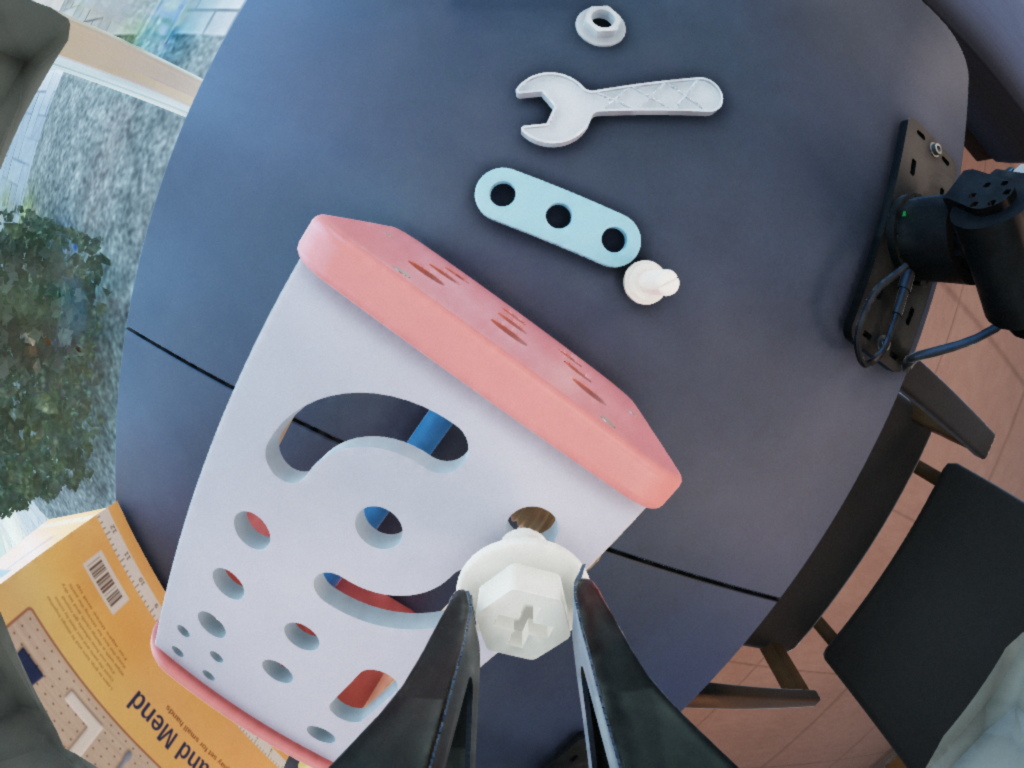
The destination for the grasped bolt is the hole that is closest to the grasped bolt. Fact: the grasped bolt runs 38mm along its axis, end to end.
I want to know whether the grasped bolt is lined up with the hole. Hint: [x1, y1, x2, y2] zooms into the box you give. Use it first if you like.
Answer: [450, 420, 680, 650]
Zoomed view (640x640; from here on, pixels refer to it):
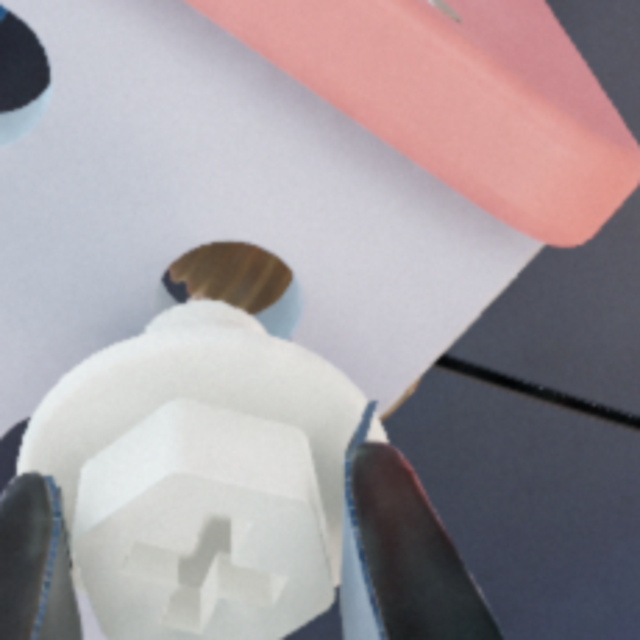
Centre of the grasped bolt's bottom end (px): (201, 347)
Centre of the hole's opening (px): (228, 304)
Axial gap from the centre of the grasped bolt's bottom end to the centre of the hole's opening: 2 mm
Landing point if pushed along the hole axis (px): (201, 339)
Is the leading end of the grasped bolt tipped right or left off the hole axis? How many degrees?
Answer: 0.7° left
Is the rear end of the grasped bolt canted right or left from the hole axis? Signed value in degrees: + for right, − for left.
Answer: 0.7
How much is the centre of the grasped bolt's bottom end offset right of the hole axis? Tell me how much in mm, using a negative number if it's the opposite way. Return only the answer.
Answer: -3
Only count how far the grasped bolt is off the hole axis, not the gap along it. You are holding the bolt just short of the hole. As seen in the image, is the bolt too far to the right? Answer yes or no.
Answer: No
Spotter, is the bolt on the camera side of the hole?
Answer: No
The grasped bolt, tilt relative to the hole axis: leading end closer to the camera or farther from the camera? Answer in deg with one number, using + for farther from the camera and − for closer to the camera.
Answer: 3.2
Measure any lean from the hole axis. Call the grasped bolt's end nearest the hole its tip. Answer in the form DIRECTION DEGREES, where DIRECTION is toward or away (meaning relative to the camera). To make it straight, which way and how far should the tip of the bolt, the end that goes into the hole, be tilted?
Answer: toward 3.2
